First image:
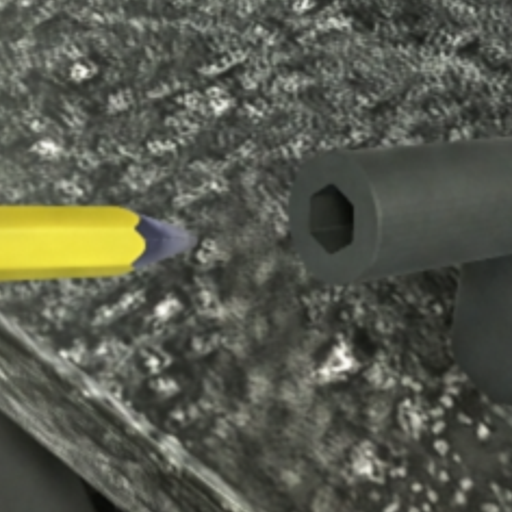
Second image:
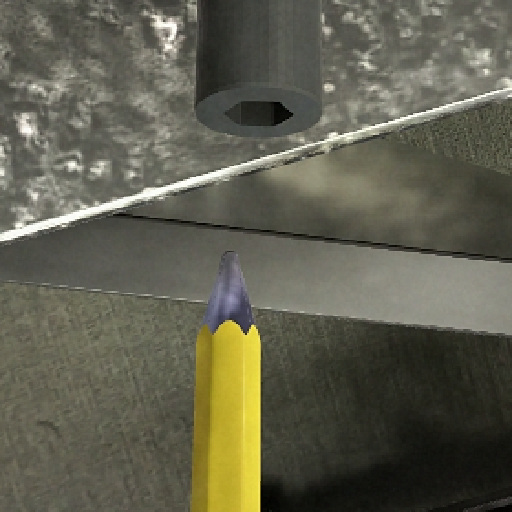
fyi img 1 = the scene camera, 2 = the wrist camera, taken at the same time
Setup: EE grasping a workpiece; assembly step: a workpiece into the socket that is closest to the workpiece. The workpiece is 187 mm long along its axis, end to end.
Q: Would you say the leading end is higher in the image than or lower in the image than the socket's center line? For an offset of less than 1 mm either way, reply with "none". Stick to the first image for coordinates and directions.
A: none
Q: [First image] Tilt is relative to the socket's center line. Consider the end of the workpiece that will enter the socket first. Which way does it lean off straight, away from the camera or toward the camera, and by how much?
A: Away from the camera, 5°
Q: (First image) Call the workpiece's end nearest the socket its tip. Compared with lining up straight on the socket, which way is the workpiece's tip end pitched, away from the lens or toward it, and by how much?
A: Away from the lens, 5°
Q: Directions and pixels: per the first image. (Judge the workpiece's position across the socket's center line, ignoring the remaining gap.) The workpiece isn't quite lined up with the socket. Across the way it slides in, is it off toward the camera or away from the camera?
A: away
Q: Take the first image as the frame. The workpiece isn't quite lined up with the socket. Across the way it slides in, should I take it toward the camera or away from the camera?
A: toward
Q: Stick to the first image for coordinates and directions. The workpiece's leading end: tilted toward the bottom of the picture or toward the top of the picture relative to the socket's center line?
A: Down
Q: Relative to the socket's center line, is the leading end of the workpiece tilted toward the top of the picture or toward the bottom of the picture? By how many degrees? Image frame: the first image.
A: Down, 5°
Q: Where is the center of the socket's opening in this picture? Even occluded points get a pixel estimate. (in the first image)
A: (330, 219)
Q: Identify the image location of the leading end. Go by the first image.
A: (195, 239)
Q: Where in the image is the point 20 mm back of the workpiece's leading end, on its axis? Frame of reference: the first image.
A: (49, 242)
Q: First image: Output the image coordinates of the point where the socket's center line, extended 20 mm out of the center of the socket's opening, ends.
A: (200, 237)
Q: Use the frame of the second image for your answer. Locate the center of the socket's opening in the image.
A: (258, 114)
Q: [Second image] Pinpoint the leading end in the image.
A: (230, 252)
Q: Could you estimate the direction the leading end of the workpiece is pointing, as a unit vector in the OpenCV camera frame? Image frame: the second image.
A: [0.00, -0.90, 0.44]
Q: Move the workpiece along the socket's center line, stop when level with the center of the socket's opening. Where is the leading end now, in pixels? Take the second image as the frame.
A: (232, 124)
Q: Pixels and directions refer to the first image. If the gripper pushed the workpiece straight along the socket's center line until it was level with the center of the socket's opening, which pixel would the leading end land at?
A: (306, 224)
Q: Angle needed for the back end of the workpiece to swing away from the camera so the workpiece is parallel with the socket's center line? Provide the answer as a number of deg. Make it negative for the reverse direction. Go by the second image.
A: +7
